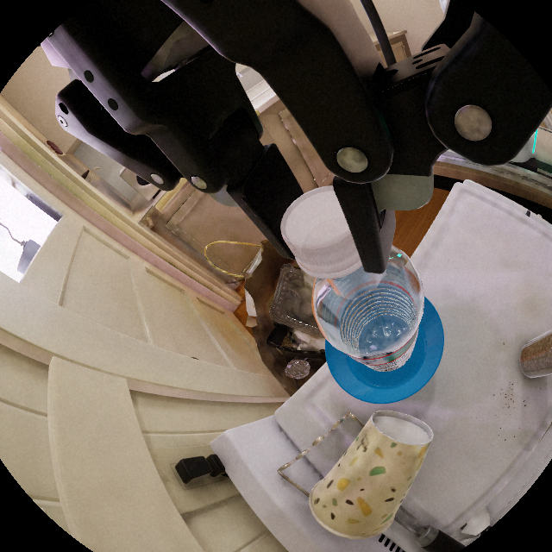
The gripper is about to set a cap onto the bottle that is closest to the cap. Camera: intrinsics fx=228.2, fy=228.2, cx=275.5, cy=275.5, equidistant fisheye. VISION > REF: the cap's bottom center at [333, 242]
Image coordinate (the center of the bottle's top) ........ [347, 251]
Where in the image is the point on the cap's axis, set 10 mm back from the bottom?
[324, 223]
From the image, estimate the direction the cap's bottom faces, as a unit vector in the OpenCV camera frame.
[0.46, 0.50, 0.74]
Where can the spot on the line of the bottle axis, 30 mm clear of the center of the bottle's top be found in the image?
[318, 191]
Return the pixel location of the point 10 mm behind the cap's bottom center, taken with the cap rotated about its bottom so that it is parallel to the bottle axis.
[323, 225]
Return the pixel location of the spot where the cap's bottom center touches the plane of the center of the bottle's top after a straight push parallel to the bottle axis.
[339, 253]
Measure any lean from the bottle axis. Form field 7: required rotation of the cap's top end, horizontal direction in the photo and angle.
Left, 3°
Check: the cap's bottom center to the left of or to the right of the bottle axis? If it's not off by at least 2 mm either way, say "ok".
left
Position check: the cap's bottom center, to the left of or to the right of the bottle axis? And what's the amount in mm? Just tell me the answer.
3 mm left
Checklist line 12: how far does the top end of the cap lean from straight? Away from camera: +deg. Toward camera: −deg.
3°
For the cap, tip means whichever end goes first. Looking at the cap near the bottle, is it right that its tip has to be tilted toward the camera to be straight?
No
